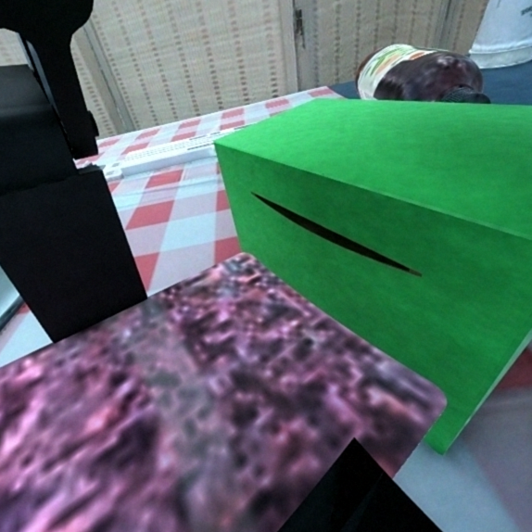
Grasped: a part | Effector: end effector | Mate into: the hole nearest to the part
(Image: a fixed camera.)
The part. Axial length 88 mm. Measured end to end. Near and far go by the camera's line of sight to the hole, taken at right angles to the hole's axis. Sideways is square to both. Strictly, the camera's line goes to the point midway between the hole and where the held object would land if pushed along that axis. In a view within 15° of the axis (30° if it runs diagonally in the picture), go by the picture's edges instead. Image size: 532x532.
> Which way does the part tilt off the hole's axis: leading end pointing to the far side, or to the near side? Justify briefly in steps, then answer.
If it were straight, the part would be seen about 64° from end-on
It's seen about 56° from end-on
Its rear end leans 64 - 56 = 8° to the near side, so its leading end points to the far side
Answer: far side

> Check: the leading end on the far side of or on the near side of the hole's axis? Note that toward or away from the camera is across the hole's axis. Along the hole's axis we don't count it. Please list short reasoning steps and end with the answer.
Leading end at (317,304), hole at (312,227)
Gap along the axis ≈ 17.4 mm
Pushed straight in, it lands at (364,267)
Its miss has a component of 16.1 px to the near side
Scale that way ≈ 2.16 px/mm
Offset = 16.1 / 2.16 = 7.5 mm
Answer: near side

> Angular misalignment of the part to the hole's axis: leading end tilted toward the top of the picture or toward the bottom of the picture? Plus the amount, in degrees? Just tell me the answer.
3° down
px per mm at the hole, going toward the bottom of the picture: 3.3
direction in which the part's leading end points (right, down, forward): [0.82, -0.37, 0.44]
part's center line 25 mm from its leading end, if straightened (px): (232,369)
